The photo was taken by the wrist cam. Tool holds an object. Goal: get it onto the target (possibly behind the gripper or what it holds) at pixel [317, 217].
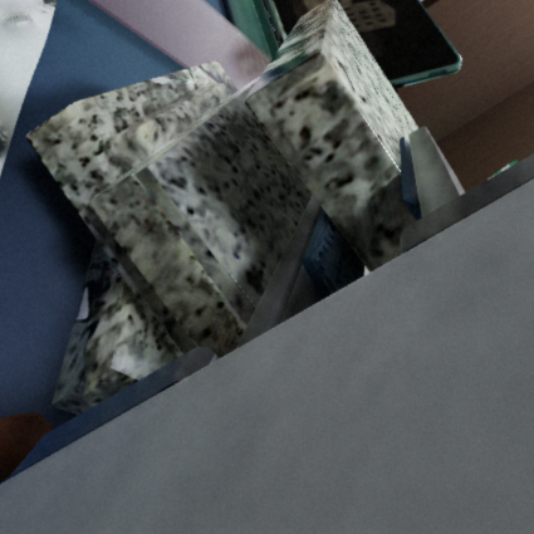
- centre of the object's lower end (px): [363, 163]
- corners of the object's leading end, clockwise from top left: [295, 13], [412, 188], [489, 444], [241, 101]
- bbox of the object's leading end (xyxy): [241, 13, 489, 444]
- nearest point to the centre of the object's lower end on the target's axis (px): [377, 180]
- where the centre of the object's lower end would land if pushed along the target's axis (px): [302, 201]
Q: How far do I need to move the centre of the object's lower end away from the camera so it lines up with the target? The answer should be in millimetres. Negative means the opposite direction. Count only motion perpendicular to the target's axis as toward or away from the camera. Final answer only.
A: 5.6
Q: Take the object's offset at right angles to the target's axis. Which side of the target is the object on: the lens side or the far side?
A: the lens side
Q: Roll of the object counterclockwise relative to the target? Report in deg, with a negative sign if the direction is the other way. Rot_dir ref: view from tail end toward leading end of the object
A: 6
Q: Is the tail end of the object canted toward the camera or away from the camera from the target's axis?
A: away
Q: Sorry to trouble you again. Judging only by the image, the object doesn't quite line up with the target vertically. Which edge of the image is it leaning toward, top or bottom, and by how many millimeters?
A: Top, 8.2 mm
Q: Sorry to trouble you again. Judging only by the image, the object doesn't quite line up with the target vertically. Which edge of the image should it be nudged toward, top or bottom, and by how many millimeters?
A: Bottom, 8.2 mm
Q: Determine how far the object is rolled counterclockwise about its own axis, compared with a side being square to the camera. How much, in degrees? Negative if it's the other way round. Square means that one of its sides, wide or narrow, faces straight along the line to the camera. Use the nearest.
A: 23
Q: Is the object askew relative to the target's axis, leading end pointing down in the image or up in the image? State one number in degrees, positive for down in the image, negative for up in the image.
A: -1
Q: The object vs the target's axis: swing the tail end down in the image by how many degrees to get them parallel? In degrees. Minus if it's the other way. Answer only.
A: -1
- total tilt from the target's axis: 4 deg
